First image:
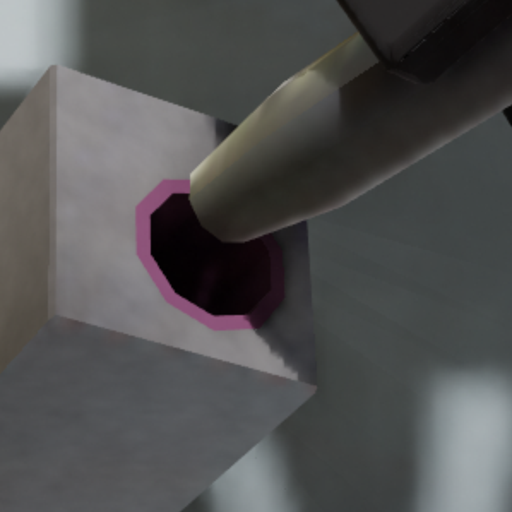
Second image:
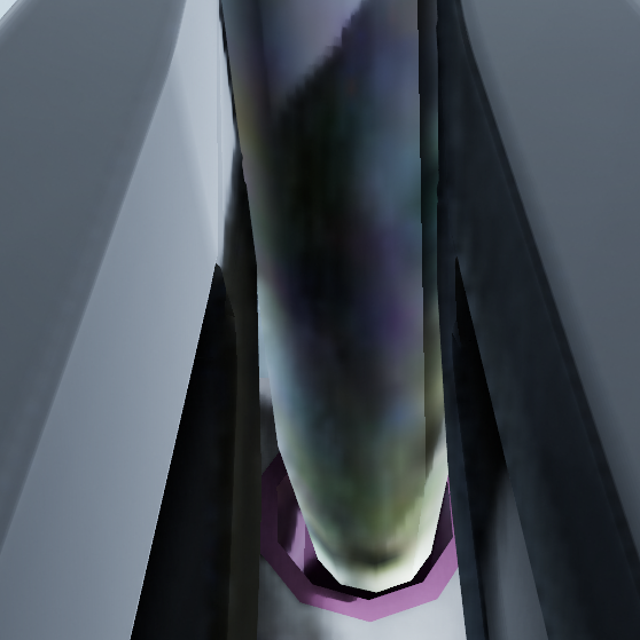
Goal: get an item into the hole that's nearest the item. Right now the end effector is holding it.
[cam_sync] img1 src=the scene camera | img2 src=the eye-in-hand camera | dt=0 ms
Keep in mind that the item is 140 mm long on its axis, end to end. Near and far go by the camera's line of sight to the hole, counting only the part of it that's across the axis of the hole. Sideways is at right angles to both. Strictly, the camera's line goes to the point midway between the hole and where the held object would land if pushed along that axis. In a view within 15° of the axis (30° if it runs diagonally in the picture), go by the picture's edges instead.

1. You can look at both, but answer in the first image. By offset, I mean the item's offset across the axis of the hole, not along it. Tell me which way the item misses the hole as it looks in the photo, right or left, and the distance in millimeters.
Left, 2 millimeters

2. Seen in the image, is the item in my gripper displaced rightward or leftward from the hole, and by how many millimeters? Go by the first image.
Leftward, 2 mm

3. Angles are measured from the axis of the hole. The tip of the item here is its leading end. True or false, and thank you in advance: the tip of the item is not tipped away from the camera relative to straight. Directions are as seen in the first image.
False

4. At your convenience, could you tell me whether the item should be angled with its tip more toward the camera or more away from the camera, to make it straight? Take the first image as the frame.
Toward

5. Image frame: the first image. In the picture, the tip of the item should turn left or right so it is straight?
right

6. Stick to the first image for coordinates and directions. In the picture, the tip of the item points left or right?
left

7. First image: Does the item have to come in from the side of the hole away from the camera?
Yes
